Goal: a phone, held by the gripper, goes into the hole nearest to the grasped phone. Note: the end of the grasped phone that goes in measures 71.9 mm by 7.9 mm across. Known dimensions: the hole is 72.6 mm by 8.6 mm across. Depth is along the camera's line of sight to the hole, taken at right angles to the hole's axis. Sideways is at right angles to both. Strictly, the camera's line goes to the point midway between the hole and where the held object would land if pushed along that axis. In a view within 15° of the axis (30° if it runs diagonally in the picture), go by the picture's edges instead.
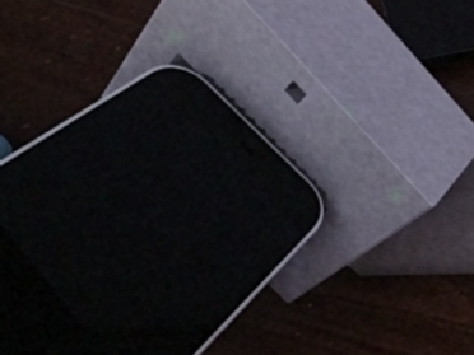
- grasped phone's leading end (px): (256, 136)
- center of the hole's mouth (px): (250, 139)
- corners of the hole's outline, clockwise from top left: (177, 52), (329, 211), (317, 221), (168, 65)
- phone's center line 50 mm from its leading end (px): (142, 229)
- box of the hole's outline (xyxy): [168, 52, 329, 221]
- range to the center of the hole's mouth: 25.8 cm
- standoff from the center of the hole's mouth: 3.0 mm
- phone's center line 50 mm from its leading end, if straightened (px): (142, 222)
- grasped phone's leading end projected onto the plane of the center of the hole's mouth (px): (262, 132)

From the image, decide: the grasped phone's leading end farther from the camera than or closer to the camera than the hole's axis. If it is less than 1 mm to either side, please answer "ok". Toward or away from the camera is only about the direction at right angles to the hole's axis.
closer

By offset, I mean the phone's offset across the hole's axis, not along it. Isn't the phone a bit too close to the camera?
Yes

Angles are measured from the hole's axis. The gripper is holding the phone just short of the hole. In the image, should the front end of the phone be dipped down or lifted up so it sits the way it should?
down

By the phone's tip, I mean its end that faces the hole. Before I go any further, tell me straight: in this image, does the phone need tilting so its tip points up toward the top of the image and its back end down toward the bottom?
No

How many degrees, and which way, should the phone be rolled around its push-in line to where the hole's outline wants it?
2° clockwise.

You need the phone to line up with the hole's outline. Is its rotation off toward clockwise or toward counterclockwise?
It's off toward counterclockwise.

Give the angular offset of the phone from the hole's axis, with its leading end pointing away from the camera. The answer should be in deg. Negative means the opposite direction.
-3

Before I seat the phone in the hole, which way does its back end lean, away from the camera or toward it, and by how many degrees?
Away from the camera, by 3 degrees.
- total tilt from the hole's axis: 4°
